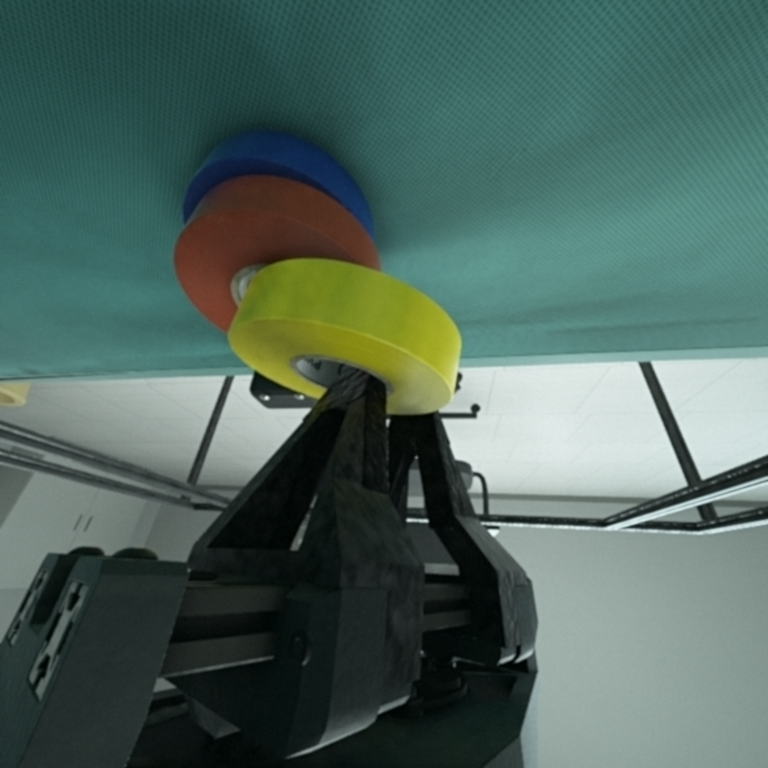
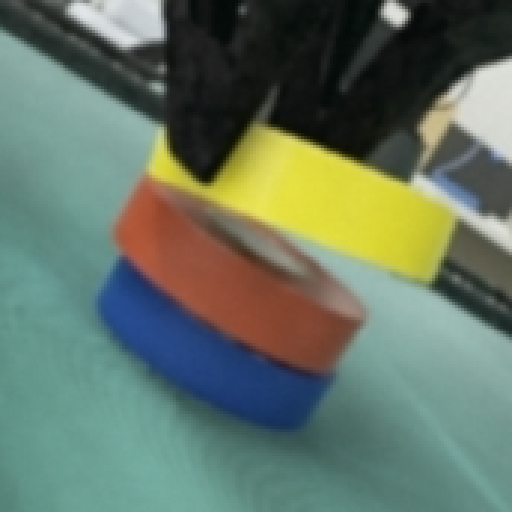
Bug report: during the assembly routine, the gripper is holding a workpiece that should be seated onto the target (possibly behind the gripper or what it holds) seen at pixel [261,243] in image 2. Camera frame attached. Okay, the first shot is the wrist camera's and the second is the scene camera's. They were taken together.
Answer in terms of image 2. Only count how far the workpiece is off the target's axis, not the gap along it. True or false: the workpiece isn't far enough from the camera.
True

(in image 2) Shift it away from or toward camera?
Away

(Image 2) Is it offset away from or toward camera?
Toward

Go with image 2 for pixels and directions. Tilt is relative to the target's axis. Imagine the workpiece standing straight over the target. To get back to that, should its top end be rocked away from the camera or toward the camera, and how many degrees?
Toward the camera, 6.6 degrees.

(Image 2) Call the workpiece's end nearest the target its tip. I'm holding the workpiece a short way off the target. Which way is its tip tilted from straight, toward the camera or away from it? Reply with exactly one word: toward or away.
toward

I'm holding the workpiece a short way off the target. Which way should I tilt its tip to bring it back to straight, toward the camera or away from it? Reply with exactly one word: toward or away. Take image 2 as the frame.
away

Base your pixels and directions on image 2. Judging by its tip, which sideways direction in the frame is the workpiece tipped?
Right

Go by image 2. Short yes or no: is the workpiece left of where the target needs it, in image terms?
No

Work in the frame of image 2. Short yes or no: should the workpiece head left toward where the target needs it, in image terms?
Yes
